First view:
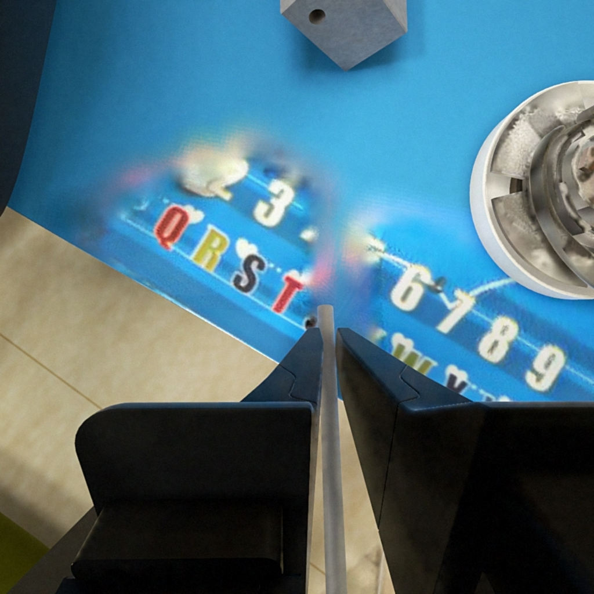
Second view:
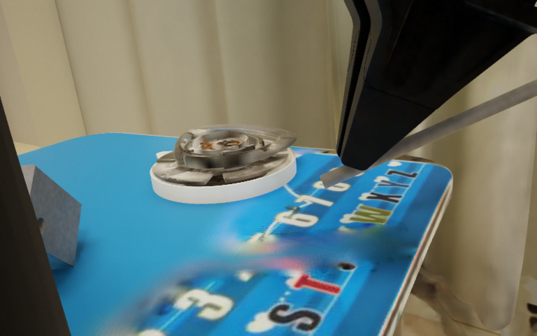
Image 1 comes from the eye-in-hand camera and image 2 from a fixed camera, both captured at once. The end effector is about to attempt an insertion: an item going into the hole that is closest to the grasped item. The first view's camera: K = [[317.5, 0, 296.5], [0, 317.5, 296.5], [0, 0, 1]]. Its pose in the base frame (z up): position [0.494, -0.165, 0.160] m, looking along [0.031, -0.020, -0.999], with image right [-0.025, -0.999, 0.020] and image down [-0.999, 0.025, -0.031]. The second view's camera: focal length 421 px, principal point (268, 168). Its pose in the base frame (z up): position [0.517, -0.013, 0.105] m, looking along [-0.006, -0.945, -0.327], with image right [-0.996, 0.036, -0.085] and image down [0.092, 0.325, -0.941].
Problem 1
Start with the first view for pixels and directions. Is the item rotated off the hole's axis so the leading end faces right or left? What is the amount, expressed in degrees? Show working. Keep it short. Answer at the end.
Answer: Leading end at (325, 306)
50 mm back along its center line: (331, 452)
If it were straight, that would be at (328, 439)
The difference has a component of 2.3 px right
At about 2.89 px/mm, that's 2.3 / 2.89 = 0.8 mm
Its rear end leans asin(0.8 / 50) = 1° that way, so its leading end points left
Answer: Left, 1°
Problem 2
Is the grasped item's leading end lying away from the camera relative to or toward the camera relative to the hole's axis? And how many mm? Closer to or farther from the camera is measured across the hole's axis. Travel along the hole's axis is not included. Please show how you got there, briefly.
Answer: The first view: leading end at (325, 306), hole at (317, 16)
The second view: leading end at (322, 182), hole at (40, 225)
Let g be the gap along the axis, d the offset away from the first view's camera, and s the offset to the right in the first view
s ≈ 0.0 mm
In the first view it looks 83.0 mm out along the axis: 0.73 g + 0.68 d = 83.0
In the second view it looks -7.1 mm across the axis (down is positive): 0.86 d - 0.5 s = -7.1
Solving: g = 121.4 mm, d = -8.3 mm
Answer: Toward, 8.3 mm
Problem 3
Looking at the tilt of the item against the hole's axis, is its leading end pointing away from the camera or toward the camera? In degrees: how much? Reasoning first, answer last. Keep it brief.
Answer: If it were straight, the item would be seen about 90° from end-on
It's seen about 69° from end-on
Its rear end leans 90 - 69 = 21° toward the camera, so its leading end points away from the camera
Answer: Away, 21°
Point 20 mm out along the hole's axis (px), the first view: (318, 63)
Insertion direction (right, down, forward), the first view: [-0.03, -1.00, 0.03]
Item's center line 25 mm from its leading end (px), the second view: (377, 157)
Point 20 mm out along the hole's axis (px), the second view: (87, 221)
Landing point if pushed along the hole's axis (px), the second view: (34, 209)
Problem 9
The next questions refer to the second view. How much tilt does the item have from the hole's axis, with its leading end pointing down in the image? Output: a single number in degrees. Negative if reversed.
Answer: 19
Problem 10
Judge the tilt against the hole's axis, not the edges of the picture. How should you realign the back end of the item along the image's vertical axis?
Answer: Tilt it down
